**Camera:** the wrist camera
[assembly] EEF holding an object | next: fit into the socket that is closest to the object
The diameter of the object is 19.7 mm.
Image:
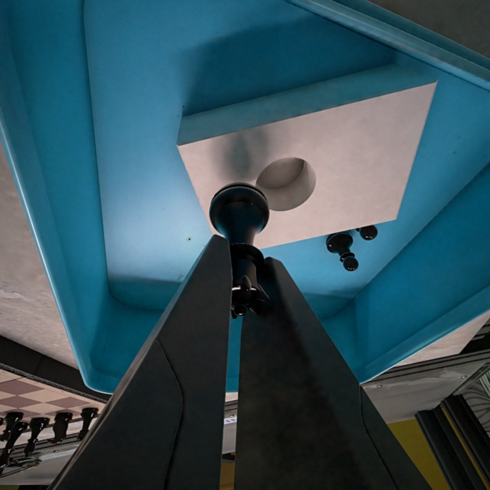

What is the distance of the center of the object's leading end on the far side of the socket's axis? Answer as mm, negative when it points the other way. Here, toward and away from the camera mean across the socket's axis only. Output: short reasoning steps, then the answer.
Leading end at [239, 206], socket at [285, 186]
Gap along the axis ≈ 12.0 mm
Pushed straight in, it lands at [236, 186]
Its miss has a component of 14.2 px closer to the camera
Scale that way ≈ 2.25 px/mm
Offset = 14.2 / 2.25 = 6.3 mm
Final answer: -6.3
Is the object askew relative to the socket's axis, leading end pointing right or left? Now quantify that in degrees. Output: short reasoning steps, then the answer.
Leading end at [239, 206]
30 mm back along its center line: [240, 275]
If it were straight, that would be at [250, 275]
The difference has a component of 9.4 px left
At about 3.85 px/mm, that's 9.4 / 3.85 = 2.4 mm
Its back end leans asin(2.4 / 30) = 5° that way, so its leading end points right
Final answer: 5° right
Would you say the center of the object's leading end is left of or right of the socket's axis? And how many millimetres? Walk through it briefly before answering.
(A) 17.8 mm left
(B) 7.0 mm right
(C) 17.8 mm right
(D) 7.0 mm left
Leading end at [239, 206], socket at [285, 186]
Gap along the axis ≈ 12.0 mm
Pushed straight in, it lands at [236, 186]
Its miss has a component of 47.5 px left
Scale that way ≈ 2.67 px/mm
Offset = 47.5 / 2.67 = 17.8 mm
Final answer: A
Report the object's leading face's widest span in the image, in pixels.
57
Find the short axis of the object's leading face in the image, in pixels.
46
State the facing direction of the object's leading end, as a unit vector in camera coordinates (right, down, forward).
[-0.02, -0.70, 0.71]
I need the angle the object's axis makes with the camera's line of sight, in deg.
36
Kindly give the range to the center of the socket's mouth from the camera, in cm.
10.1 cm
